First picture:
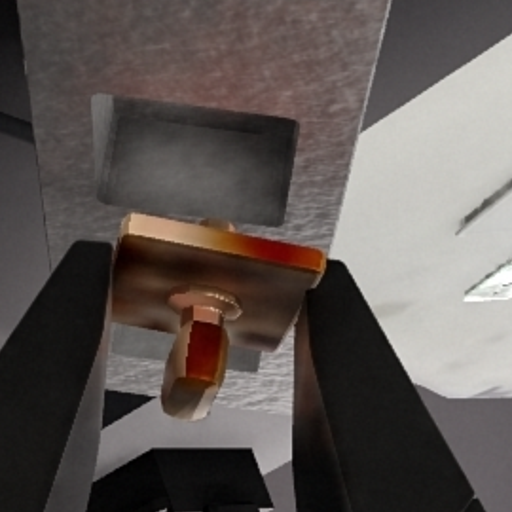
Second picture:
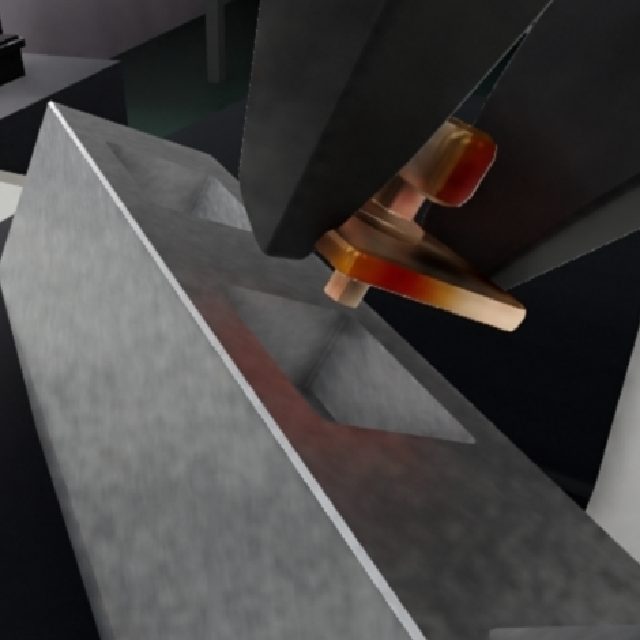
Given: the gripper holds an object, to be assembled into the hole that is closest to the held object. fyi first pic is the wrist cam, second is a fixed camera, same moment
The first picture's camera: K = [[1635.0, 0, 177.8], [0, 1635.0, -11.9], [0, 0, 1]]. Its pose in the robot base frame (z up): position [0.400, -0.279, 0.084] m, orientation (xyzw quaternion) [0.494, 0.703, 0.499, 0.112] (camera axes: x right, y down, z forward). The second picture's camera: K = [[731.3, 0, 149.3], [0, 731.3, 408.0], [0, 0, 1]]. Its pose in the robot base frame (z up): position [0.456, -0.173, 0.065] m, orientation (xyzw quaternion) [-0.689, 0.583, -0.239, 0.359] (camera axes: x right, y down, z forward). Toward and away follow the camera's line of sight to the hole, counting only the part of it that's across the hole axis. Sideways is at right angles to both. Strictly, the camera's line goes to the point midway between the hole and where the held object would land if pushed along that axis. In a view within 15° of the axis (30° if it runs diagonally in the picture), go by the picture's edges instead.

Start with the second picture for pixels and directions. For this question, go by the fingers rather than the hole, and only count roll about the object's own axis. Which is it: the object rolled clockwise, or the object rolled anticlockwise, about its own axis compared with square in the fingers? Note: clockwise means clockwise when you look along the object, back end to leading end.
clockwise

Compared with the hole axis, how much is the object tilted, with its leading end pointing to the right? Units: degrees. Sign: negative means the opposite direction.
0

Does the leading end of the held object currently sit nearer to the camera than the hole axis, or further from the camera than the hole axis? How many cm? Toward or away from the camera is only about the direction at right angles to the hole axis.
nearer, 0.18 cm

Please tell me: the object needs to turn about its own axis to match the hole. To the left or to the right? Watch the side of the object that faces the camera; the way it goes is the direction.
right

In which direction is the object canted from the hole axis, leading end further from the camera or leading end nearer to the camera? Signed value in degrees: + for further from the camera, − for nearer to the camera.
-1

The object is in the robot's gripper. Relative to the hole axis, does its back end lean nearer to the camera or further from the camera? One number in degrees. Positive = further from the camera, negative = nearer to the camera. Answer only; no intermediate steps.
1

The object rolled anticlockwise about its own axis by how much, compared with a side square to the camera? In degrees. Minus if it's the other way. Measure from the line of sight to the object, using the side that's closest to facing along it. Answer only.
35

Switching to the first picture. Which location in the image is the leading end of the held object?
(216, 226)

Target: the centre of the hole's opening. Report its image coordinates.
(192, 164)

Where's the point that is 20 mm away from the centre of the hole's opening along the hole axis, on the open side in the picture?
(165, 344)

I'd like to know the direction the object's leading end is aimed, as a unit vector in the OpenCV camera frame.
[0.15, -0.84, 0.53]

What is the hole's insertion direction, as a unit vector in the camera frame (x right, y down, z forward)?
[0.14, -0.83, 0.53]

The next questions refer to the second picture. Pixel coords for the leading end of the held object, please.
(340, 297)

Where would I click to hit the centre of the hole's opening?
(338, 357)

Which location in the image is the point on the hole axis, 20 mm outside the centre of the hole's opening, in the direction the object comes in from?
(443, 183)

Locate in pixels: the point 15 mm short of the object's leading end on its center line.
(422, 157)

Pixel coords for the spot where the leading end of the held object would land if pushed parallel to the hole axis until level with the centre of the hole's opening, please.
(311, 349)

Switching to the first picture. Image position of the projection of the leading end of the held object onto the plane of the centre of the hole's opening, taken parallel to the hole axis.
(223, 171)
